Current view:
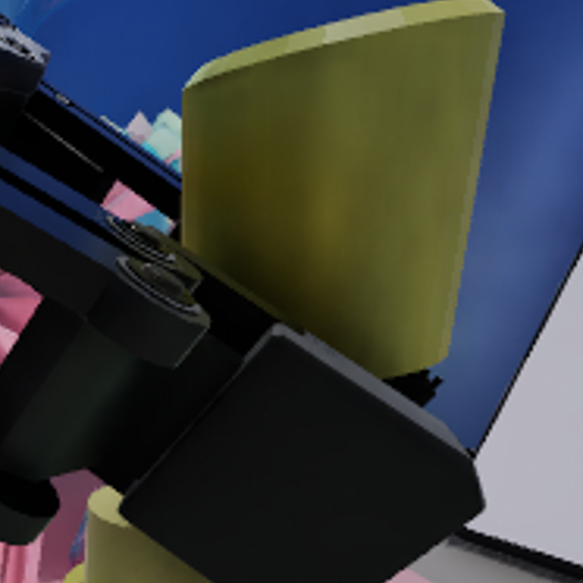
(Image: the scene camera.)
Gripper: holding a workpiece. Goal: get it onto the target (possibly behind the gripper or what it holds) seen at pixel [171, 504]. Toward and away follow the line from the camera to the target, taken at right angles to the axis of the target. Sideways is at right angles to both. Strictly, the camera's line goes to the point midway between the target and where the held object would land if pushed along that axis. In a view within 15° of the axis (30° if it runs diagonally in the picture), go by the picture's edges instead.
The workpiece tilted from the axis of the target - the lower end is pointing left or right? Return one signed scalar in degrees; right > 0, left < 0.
4.5
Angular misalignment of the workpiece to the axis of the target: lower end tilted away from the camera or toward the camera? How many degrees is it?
away, 4.1°
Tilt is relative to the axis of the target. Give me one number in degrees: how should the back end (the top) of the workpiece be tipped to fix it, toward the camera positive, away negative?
-4.1°
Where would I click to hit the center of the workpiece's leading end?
[303, 356]
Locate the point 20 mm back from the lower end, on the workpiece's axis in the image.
[324, 100]
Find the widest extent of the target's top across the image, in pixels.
173 px
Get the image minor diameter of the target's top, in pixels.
55 px
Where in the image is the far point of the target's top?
[179, 479]
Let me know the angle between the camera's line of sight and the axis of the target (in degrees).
70.3°
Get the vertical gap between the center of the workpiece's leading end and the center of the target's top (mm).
14.2 mm
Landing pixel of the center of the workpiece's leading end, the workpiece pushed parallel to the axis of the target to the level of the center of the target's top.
[279, 504]
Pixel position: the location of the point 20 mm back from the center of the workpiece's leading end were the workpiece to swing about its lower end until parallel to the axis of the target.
[346, 98]
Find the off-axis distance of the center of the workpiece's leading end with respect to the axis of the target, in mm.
10.1 mm
